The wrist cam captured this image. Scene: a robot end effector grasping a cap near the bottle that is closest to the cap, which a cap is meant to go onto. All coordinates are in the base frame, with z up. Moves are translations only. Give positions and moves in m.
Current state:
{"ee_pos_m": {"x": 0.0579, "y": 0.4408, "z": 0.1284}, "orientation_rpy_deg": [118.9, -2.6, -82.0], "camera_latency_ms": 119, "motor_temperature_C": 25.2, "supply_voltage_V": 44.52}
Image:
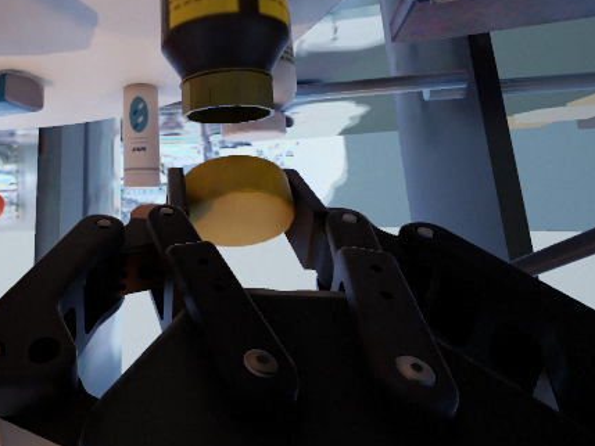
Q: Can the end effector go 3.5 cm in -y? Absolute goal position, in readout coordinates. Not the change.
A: {"x": 0.0579, "y": 0.4058, "z": 0.1284}
